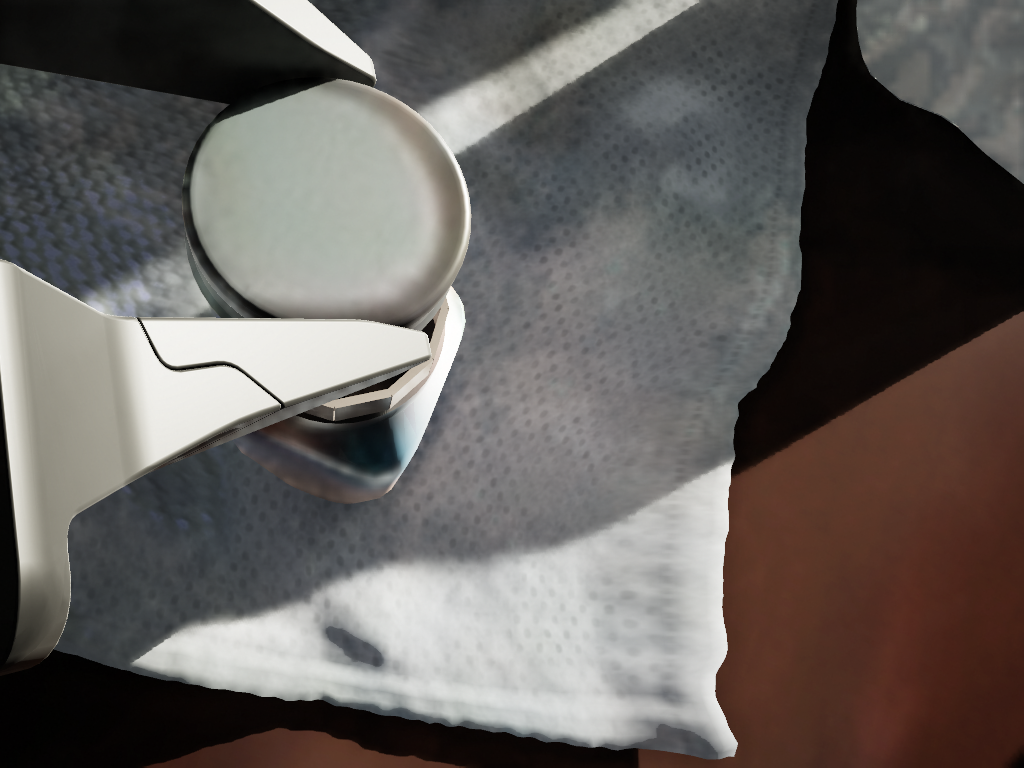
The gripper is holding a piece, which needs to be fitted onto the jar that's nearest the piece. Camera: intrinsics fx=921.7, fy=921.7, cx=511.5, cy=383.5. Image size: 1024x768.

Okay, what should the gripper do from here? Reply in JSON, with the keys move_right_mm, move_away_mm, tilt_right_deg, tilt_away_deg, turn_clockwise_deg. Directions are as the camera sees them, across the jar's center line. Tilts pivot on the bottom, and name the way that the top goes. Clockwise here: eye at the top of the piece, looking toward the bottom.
{"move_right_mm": 2.3, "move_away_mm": -7.7, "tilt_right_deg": -5, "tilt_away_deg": 1, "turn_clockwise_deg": 0}
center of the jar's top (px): [340, 301]
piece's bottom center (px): [326, 237]
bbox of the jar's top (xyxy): [226, 203, 447, 406]
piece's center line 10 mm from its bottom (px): [331, 209]
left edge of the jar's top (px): [226, 299]
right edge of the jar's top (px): [448, 304]
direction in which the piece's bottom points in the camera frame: [-0.27, 0.25, 0.93]
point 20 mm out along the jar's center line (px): [341, 252]
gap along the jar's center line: 8.3 mm
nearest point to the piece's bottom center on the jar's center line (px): [340, 283]
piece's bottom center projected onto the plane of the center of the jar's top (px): [326, 258]
